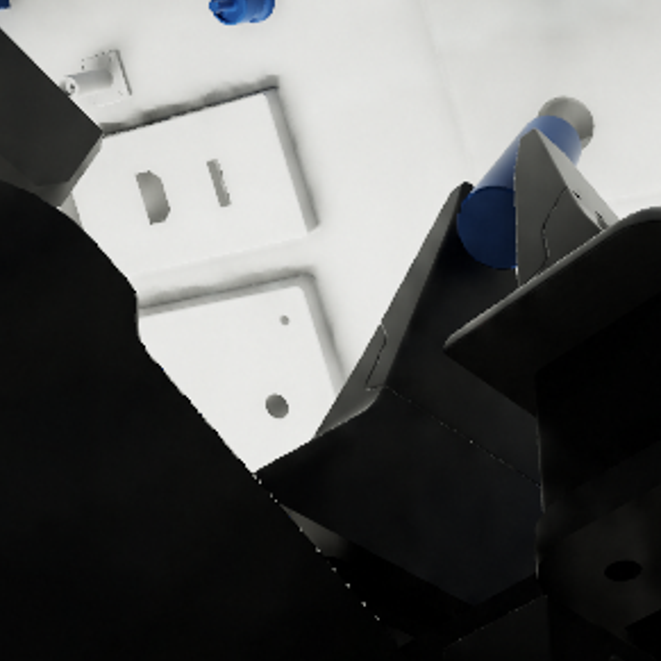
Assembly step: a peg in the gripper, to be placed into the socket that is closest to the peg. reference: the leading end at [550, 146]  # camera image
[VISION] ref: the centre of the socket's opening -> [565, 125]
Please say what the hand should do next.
Move the peg 0.12 cm left and 0.19 cm down in the image. Then slide it straight in.
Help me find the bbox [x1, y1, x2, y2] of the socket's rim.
[536, 96, 593, 153]
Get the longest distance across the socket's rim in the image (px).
59 px
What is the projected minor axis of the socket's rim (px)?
55 px
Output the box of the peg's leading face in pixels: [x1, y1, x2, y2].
[518, 115, 581, 177]
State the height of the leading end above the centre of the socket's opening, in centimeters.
2.77 cm
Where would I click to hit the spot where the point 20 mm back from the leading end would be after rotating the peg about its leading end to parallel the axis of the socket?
[532, 171]
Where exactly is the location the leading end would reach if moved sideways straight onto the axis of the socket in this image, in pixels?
[545, 153]
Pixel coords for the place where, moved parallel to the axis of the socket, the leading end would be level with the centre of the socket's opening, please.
[569, 119]
